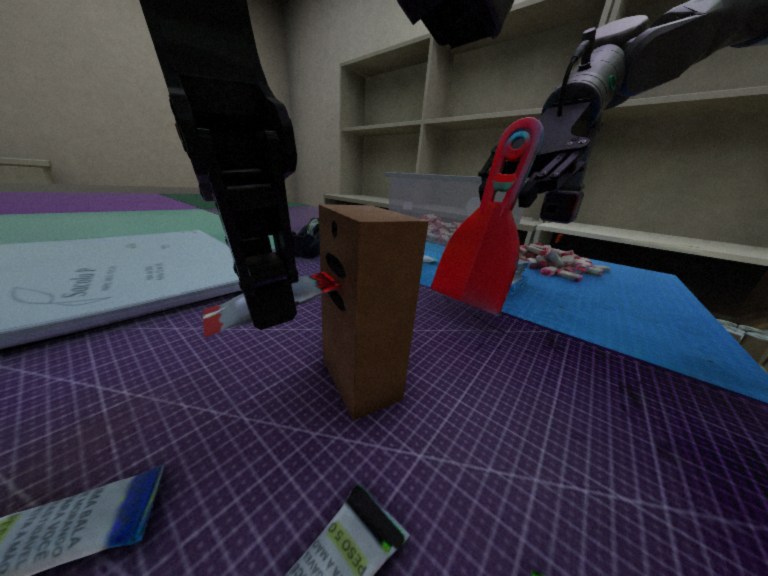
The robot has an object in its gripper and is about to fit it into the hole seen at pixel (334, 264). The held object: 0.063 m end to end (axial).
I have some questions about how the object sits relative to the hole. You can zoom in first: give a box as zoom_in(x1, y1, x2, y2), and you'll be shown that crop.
zoom_in(160, 160, 410, 410)
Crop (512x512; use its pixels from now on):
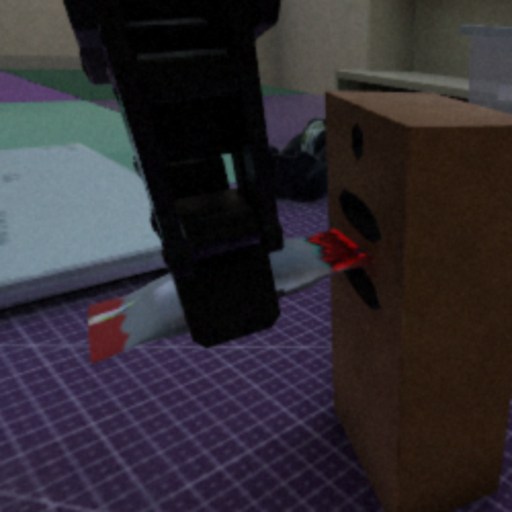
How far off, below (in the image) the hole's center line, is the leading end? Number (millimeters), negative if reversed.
7.8
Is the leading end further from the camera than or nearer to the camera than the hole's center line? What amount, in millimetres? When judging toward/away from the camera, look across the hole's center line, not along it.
further, 2.6 mm
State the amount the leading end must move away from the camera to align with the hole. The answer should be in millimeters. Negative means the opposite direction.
-2.6
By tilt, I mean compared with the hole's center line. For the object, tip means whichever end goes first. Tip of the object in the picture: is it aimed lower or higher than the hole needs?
higher
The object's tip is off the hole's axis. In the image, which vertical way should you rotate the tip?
Down
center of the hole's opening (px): (357, 214)
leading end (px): (353, 243)
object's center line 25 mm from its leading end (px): (261, 275)
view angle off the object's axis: 74°
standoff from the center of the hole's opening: 1.3 mm
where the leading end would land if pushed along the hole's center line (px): (358, 242)
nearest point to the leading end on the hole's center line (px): (352, 214)
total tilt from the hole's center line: 12°
